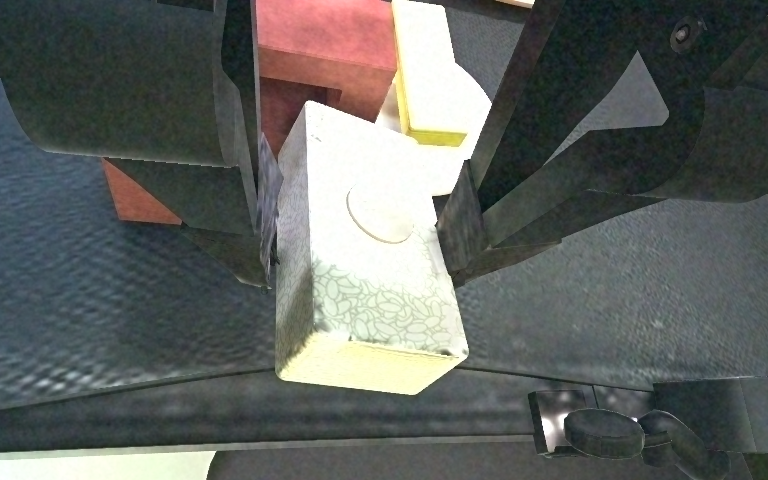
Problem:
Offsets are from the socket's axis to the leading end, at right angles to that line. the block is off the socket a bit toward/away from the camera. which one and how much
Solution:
away, 5.9 mm
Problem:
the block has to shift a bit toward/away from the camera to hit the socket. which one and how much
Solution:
toward, 5.9 mm
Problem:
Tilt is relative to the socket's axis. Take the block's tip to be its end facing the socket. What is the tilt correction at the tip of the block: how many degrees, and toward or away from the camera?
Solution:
10° toward the camera
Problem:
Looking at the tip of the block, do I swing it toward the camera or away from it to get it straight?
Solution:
Toward
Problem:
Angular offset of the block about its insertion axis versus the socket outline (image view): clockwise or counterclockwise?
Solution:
clockwise
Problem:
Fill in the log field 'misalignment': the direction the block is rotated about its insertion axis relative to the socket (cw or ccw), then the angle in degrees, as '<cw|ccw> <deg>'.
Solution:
cw 14
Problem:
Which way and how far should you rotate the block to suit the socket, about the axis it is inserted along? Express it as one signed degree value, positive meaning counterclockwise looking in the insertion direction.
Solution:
+14°
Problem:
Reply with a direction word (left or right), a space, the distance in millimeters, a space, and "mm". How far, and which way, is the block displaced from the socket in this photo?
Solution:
right 23.0 mm
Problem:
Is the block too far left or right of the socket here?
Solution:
right
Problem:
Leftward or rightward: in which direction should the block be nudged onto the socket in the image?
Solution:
Leftward
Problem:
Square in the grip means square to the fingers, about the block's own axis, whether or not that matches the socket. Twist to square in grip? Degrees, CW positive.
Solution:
-17°
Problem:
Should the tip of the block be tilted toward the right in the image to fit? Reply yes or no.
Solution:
yes
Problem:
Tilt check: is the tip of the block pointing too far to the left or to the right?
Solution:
left
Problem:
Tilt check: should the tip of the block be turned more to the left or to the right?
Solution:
right
